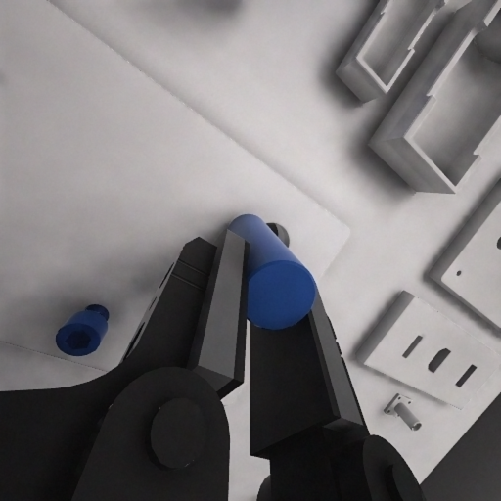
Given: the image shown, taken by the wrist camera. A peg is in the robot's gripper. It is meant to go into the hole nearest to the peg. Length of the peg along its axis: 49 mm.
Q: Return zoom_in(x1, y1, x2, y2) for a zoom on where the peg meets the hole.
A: zoom_in(170, 160, 370, 360)
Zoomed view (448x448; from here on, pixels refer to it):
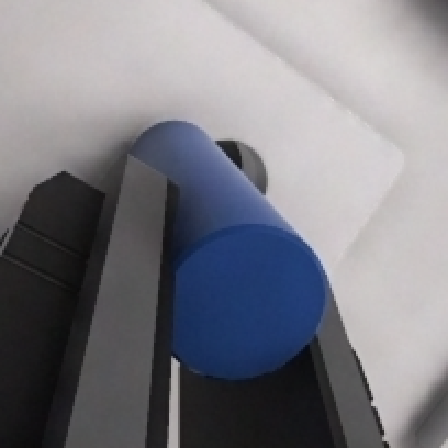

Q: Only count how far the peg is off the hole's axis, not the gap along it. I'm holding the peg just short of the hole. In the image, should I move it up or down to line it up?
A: down

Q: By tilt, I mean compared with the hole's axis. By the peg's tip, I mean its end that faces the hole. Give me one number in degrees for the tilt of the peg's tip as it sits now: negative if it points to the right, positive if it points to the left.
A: -5°

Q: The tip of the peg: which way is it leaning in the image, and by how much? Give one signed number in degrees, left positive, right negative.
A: -5°

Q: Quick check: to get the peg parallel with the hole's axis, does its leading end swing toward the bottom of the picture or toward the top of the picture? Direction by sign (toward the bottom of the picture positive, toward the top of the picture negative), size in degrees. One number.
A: 2
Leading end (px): (173, 165)
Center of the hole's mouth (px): (223, 186)
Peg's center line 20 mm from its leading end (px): (192, 202)
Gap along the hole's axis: 1.5 mm
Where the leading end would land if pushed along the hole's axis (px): (171, 163)
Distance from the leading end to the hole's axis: 11.0 mm
